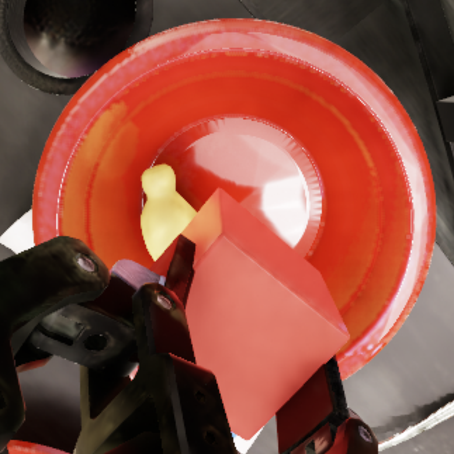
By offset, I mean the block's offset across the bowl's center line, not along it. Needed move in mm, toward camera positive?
5.0 mm

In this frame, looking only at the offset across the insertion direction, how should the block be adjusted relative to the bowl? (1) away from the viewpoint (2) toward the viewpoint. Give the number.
2

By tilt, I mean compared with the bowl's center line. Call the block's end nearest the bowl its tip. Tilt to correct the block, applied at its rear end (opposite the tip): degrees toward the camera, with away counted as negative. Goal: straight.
4°

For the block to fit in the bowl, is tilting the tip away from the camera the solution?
Yes

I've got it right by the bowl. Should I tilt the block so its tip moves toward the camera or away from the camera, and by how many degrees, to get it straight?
Tip away from the camera, 4°

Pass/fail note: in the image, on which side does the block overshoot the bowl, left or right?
Left
